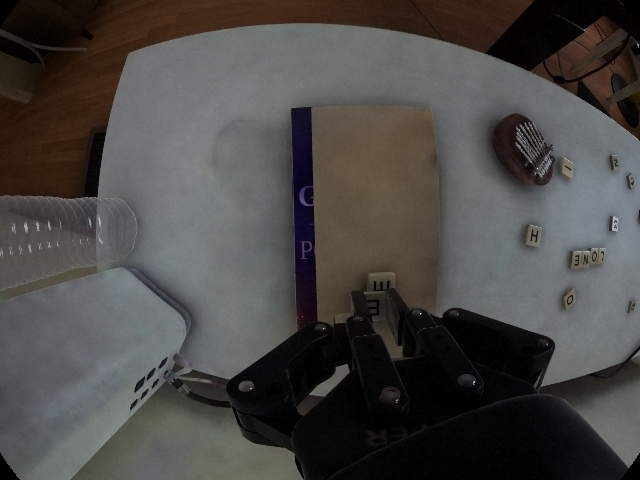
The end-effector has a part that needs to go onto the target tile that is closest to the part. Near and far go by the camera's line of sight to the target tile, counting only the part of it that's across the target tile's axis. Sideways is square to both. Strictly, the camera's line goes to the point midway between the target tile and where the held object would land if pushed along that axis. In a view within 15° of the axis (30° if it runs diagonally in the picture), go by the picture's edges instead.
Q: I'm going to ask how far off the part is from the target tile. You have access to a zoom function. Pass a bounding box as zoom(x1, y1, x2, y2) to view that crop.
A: zoom(320, 260, 420, 360)
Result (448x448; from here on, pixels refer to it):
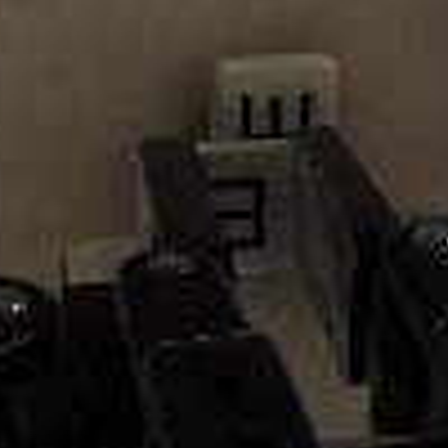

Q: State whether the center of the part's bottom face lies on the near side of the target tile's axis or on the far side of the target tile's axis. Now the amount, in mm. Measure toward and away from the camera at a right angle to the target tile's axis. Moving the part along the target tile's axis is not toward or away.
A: far side, 5.7 mm

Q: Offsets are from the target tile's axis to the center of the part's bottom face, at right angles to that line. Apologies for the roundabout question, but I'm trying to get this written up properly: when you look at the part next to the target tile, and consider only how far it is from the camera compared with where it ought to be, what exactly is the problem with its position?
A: It's too far from the camera

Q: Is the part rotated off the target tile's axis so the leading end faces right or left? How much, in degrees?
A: Can't tell exactly from this view: probably between 16° left and 12° right. A closer look or another angle would help.

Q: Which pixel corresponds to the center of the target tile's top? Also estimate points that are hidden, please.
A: (275, 121)

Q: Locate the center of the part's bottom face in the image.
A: (232, 202)

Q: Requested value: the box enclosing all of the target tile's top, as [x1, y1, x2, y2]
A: [212, 57, 337, 182]

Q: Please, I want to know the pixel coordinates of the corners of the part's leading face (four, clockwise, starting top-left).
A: (168, 144), (296, 136), (293, 257), (168, 266)

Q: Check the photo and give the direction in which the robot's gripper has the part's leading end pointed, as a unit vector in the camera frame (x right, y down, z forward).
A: [0.01, -0.08, 1.00]

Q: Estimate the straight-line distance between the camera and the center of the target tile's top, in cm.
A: 18.6 cm

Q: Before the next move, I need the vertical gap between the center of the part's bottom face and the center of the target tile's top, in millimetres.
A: 9.4 mm

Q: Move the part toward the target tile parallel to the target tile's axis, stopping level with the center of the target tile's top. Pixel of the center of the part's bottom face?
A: (225, 182)
